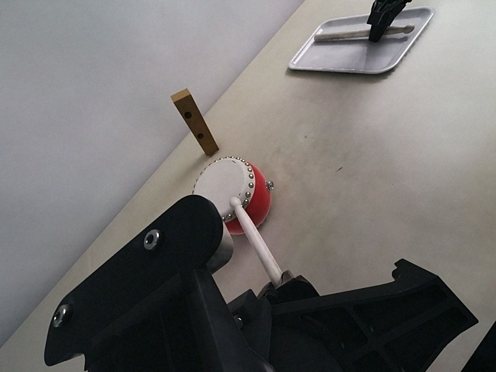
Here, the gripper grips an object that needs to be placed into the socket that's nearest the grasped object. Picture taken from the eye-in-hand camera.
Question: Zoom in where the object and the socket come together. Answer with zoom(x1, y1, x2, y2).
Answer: zoom(140, 80, 310, 250)
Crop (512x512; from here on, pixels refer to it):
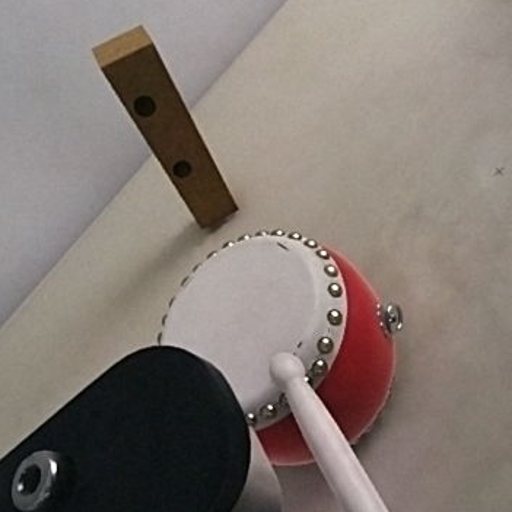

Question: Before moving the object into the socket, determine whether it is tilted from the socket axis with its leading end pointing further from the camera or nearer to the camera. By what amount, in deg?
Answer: nearer, 4.9°

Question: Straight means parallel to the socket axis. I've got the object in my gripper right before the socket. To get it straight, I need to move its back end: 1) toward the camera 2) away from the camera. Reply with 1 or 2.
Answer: 1

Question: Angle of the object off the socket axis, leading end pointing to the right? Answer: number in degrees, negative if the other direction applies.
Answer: -1.2
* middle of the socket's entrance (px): [145, 106]
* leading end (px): [277, 356]
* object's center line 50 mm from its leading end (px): [332, 452]
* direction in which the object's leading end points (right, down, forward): [-0.48, -0.72, 0.50]
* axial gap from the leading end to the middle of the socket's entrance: 256.1 mm
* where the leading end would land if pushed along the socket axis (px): [144, 106]
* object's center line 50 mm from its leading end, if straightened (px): [328, 450]
